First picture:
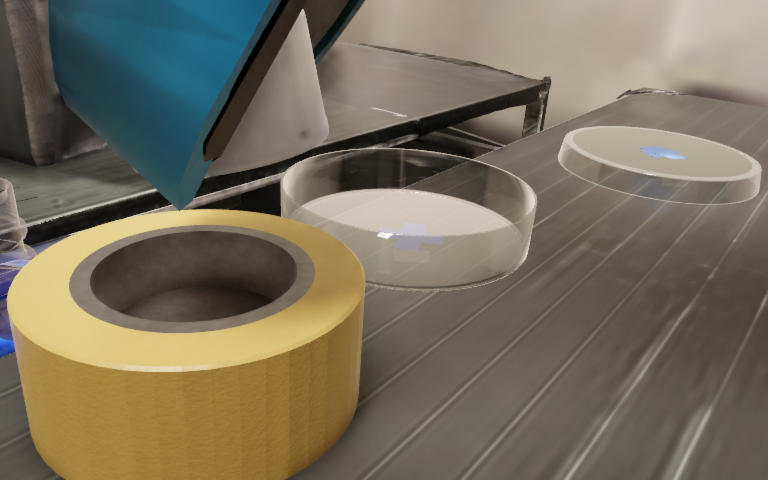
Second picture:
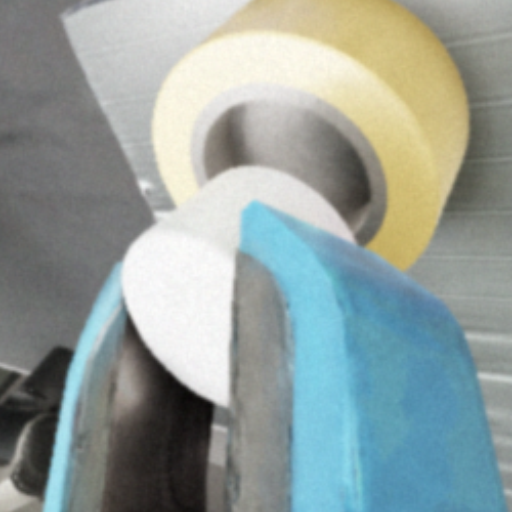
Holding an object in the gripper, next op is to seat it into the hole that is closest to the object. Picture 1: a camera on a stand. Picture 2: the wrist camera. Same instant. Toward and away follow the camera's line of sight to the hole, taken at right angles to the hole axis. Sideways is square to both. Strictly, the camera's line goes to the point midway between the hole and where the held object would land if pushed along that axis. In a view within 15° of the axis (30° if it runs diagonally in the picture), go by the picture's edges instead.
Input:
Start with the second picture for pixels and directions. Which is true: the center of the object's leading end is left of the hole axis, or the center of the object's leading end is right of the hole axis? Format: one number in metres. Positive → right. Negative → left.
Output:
0.008

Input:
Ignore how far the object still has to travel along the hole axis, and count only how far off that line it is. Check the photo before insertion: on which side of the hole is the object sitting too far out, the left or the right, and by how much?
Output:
The right, 8 mm

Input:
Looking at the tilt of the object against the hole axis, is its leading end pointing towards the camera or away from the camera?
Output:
away

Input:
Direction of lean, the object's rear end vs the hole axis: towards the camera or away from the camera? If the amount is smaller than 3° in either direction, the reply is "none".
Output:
none

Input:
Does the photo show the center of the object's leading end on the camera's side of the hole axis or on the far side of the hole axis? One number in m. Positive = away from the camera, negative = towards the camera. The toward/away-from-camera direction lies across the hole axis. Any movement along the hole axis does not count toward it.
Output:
-0.005

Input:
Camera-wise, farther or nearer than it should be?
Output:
Nearer

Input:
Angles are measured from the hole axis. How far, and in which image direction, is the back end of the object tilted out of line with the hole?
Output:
11° to the left
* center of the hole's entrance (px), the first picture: (197, 270)
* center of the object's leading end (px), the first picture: (233, 146)
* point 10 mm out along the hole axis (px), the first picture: (195, 227)
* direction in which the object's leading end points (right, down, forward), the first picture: [0.13, 0.91, 0.40]
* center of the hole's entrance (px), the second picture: (282, 180)
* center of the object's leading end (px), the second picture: (275, 256)
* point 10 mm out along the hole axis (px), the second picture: (265, 205)
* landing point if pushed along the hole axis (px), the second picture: (320, 185)
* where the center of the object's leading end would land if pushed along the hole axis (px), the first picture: (236, 259)

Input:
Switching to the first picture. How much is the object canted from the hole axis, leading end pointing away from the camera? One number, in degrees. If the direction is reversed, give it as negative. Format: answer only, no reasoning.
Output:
-3

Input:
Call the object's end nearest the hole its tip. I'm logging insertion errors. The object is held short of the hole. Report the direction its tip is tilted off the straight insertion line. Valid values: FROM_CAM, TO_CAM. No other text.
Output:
TO_CAM
